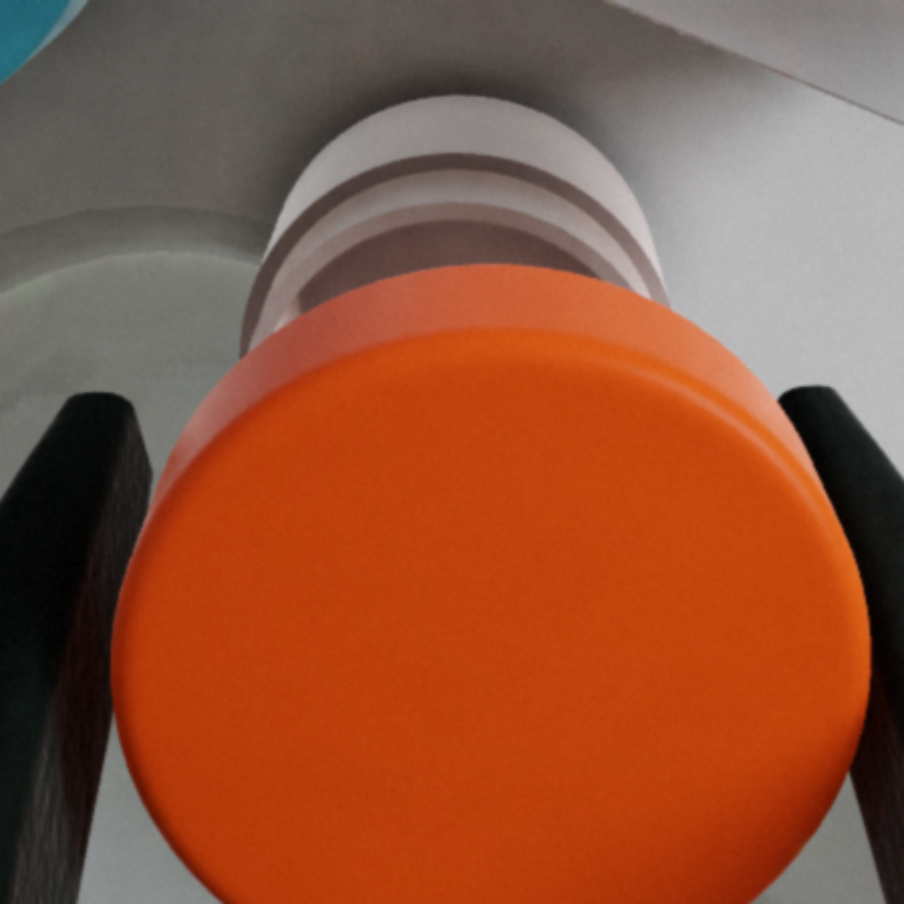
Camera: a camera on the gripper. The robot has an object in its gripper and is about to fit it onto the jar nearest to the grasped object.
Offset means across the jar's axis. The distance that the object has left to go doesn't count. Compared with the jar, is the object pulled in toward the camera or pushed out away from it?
Pulled in

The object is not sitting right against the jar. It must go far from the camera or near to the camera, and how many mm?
Far from the camera, by 12.1 mm.

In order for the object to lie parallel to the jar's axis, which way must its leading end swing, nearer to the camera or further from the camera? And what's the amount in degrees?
0 degrees

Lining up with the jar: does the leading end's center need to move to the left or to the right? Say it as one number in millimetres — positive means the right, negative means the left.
-3.7

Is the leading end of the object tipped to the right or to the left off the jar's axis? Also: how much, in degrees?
Left, 1 degree

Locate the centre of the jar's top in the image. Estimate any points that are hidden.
(460, 413)

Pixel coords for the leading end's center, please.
(496, 595)

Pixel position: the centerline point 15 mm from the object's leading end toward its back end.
(500, 684)

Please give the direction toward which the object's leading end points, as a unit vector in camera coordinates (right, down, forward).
[-0.12, -0.43, 0.89]

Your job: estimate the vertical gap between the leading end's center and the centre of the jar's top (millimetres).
72.1 mm

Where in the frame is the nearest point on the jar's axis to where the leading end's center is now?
(447, 724)

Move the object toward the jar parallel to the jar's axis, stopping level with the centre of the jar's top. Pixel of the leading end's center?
(494, 316)

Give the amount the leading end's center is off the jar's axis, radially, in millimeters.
12.6 mm
